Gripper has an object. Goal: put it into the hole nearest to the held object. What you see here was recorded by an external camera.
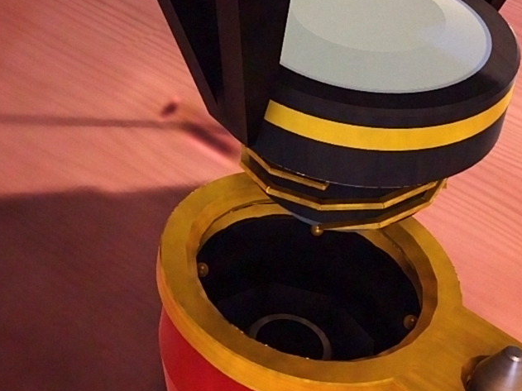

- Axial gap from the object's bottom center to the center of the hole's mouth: 4.4 mm
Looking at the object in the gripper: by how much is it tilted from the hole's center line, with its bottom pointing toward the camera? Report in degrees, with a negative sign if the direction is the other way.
-3
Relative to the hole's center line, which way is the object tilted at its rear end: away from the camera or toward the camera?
Toward
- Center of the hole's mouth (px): (313, 262)
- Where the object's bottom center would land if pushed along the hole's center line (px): (333, 201)
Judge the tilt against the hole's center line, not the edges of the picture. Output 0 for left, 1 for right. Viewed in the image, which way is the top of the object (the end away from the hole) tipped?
0
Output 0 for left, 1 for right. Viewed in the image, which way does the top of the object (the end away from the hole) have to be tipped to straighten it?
1
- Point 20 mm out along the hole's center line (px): (338, 173)
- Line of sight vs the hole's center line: 49 degrees
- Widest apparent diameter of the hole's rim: 252 px
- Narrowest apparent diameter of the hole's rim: 164 px
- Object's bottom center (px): (339, 184)
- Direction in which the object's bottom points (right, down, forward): [-0.08, 0.81, 0.58]
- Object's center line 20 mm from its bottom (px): (353, 96)
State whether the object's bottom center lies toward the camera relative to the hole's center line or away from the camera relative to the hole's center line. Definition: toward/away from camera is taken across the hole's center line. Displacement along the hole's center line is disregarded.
Away
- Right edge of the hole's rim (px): (435, 300)
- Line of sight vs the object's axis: 52 degrees
